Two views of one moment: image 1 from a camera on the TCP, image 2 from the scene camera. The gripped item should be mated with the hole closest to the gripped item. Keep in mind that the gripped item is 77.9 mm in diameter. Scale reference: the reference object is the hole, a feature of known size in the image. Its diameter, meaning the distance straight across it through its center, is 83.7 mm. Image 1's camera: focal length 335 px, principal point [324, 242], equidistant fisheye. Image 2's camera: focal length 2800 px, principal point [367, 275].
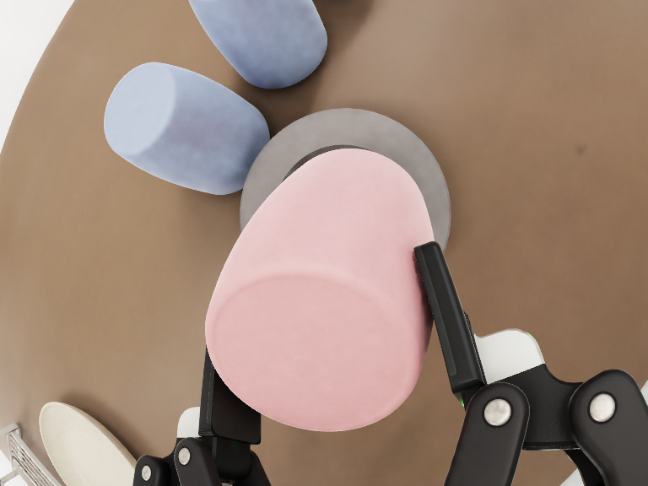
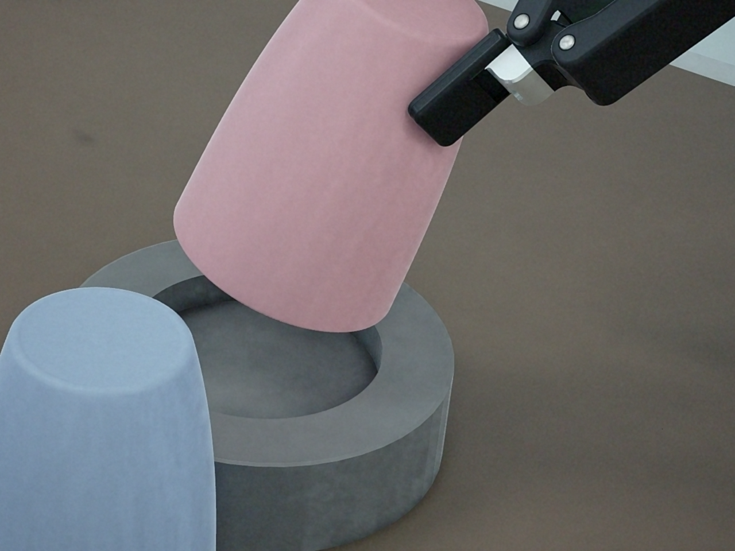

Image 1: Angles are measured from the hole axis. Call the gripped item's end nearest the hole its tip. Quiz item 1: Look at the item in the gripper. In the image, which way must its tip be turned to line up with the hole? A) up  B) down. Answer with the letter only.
B

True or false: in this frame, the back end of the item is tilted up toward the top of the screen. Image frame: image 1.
False

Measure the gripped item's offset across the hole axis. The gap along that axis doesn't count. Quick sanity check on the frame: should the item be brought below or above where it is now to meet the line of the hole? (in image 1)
Above

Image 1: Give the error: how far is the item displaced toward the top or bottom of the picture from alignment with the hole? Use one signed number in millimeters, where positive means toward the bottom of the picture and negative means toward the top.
+7 mm

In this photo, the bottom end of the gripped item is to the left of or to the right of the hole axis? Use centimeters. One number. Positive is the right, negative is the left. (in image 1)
+0.9

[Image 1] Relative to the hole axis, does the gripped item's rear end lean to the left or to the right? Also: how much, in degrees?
0.0°

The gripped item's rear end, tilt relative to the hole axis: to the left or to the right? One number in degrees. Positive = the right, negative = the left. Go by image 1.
0.0
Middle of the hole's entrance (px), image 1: [341, 213]
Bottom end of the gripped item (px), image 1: [351, 225]
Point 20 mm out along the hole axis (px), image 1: [336, 211]
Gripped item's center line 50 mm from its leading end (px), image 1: [338, 266]
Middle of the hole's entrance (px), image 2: [257, 342]
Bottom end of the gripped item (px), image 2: [283, 257]
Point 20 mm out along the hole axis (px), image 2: [261, 292]
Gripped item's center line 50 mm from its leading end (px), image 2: [343, 135]
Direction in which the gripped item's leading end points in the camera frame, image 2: [-0.40, 0.78, 0.49]
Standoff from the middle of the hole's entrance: 2.8 cm
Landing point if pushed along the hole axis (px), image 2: [276, 326]
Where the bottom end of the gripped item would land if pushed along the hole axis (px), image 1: [356, 225]
